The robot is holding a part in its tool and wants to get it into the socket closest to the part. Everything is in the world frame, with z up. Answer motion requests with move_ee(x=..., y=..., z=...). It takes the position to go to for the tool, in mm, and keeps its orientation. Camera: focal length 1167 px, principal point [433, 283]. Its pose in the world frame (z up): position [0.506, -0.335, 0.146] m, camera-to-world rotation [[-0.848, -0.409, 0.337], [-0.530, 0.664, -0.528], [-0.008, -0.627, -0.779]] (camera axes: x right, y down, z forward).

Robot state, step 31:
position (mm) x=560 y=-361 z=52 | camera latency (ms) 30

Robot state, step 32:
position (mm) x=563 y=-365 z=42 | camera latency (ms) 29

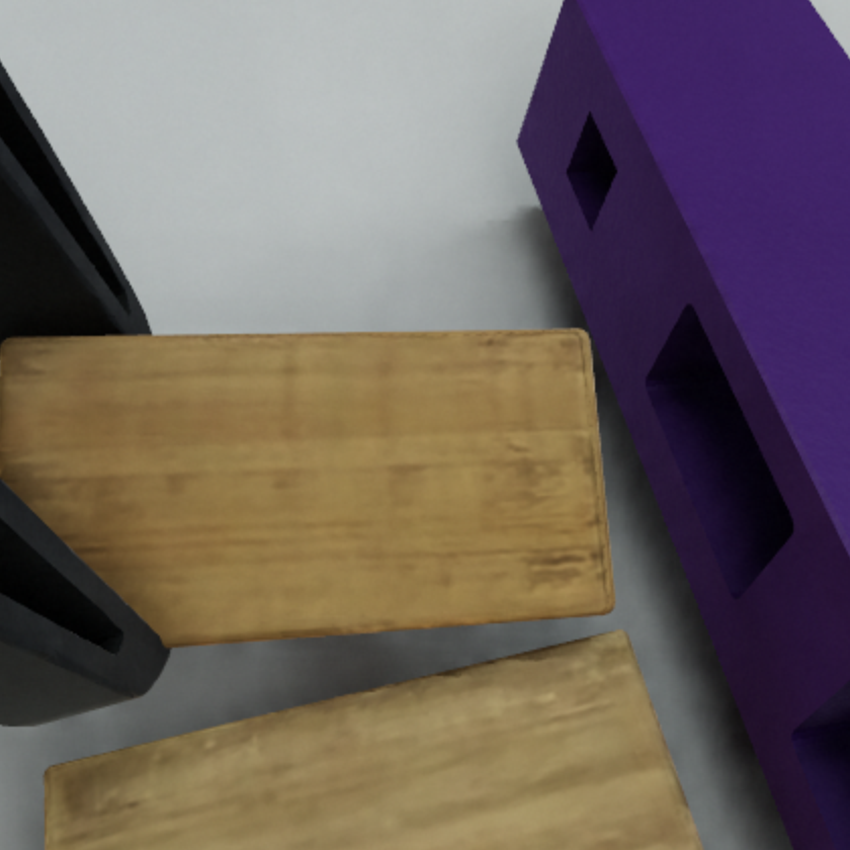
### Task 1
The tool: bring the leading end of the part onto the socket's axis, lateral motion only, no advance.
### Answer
move_ee(x=564, y=-366, z=42)
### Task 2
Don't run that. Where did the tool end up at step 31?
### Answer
x=560 y=-361 z=52
